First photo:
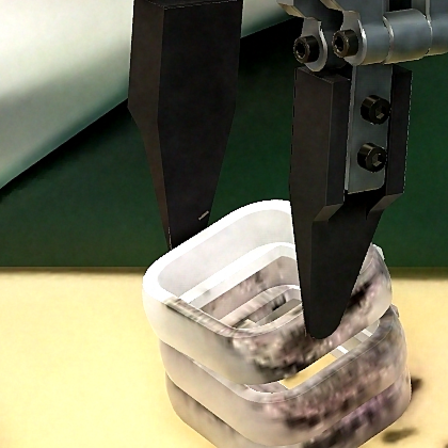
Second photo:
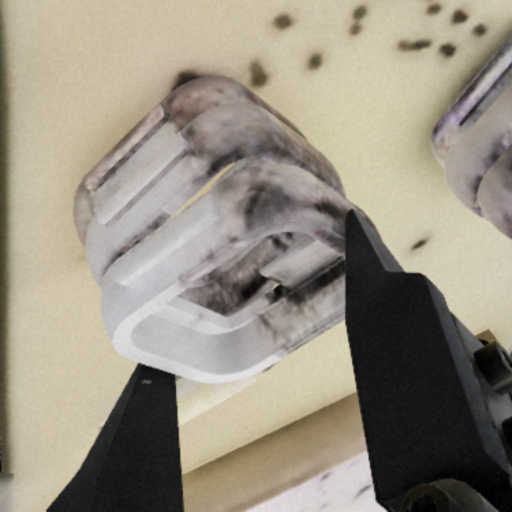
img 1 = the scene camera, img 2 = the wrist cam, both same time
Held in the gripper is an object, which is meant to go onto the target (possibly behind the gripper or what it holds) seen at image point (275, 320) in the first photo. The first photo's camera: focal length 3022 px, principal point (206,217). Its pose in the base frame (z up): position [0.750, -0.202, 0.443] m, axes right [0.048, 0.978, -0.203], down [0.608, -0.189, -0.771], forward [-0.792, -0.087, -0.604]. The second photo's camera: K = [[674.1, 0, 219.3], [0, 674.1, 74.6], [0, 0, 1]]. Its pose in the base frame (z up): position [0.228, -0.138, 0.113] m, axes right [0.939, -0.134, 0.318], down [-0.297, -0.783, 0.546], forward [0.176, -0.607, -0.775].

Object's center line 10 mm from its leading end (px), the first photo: (259,272)
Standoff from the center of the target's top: 0.4 cm
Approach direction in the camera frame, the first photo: [0.20, 0.77, 0.60]
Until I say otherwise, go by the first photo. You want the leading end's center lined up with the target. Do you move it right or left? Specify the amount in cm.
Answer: 0.0 cm
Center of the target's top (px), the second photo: (229,245)
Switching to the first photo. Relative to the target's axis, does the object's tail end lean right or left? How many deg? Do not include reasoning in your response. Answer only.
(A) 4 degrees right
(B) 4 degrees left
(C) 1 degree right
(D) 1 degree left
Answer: B
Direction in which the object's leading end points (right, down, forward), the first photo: [0.28, 0.82, 0.50]
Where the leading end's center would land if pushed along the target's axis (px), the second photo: (233,245)
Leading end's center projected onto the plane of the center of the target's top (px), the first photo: (275,323)
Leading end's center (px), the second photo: (239,259)
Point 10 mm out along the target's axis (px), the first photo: (267,285)
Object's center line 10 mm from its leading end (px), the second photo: (252,303)
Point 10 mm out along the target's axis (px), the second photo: (246,284)
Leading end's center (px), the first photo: (271,310)
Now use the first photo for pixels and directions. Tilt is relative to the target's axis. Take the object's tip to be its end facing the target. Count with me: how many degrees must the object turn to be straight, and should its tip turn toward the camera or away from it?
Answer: 7 degrees, away from the camera.
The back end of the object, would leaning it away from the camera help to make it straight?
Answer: No
